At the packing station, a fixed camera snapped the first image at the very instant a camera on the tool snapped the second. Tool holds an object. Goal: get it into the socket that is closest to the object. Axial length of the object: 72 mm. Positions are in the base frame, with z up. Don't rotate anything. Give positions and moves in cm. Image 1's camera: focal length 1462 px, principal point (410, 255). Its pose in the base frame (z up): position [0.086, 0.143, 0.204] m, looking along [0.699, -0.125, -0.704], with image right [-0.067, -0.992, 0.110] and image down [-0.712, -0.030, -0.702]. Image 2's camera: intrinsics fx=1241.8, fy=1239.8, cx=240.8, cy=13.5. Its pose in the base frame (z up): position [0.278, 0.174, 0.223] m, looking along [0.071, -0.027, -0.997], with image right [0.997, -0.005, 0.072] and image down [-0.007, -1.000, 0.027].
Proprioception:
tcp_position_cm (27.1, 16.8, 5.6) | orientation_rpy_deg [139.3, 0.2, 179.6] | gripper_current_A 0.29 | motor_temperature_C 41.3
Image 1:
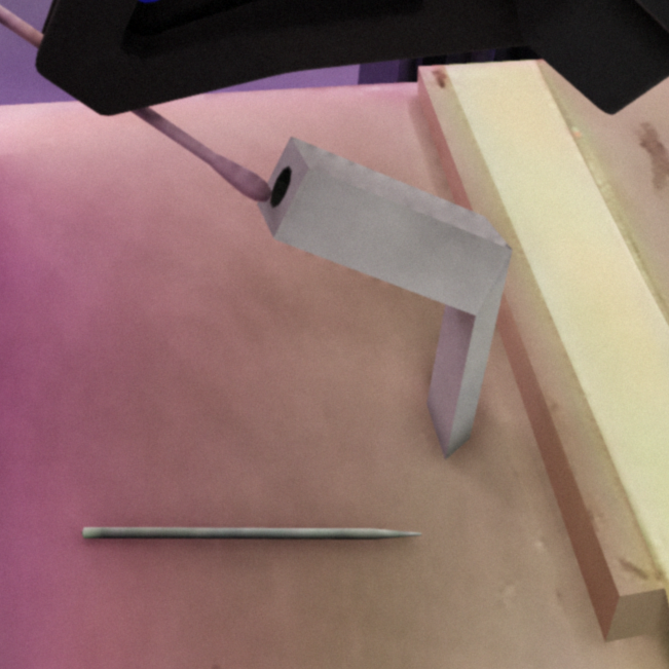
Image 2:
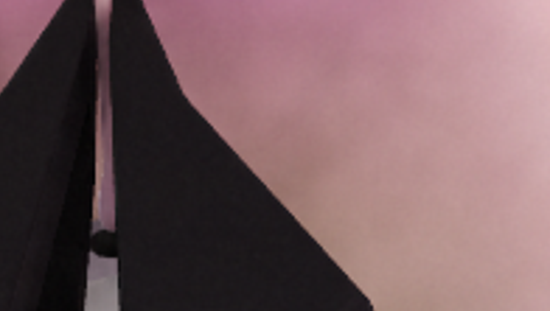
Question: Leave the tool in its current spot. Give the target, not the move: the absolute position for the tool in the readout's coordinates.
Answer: (27.1, 16.8, 5.6)
